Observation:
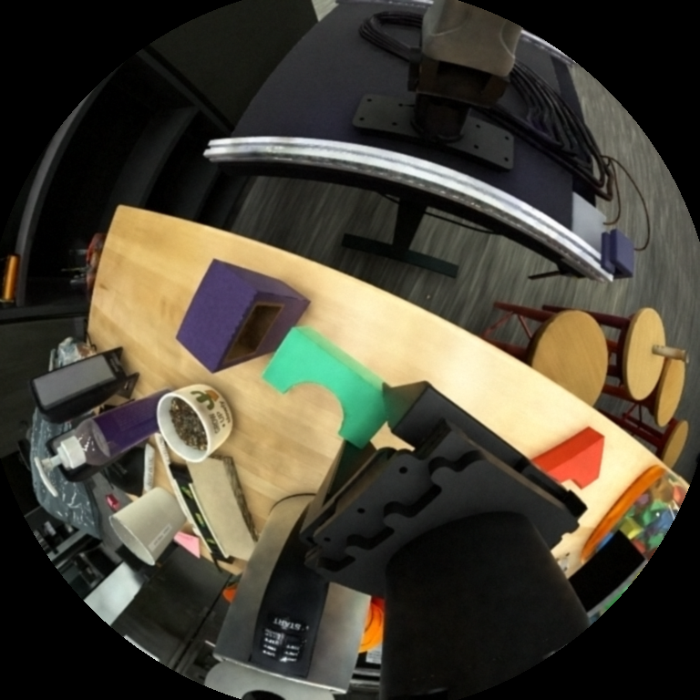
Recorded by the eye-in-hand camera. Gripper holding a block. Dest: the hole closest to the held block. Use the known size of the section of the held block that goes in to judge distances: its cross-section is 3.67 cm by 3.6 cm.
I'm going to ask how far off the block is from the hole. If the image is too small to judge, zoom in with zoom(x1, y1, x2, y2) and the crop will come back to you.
zoom(190, 240, 420, 470)
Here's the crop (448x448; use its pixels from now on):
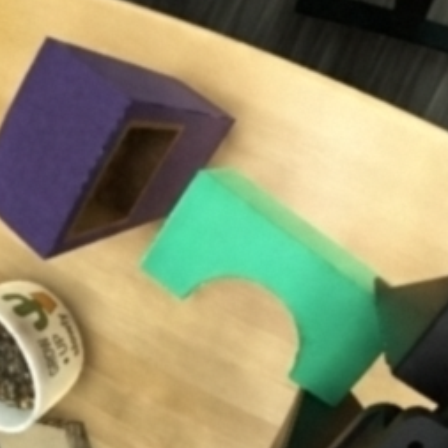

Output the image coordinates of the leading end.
(188, 212)

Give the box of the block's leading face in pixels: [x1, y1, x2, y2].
[137, 166, 232, 266]

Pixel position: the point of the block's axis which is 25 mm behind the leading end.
(247, 258)

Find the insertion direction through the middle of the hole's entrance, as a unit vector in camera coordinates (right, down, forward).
[-0.81, -0.59, 0.01]

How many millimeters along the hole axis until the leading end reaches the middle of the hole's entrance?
25.6 mm

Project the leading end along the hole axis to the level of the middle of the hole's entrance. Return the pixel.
(131, 168)

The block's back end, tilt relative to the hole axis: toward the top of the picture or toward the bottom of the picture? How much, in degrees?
0°

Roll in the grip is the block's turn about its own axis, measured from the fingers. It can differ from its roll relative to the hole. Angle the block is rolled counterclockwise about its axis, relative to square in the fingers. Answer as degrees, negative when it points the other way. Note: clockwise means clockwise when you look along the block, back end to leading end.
-1

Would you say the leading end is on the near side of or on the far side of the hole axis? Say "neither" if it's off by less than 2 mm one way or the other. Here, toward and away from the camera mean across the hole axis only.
near side

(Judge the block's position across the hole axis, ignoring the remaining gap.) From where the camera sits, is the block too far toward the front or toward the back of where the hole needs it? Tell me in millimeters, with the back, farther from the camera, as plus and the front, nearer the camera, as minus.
-3.4 mm

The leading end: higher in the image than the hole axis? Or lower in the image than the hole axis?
higher

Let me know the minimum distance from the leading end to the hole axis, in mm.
4.8
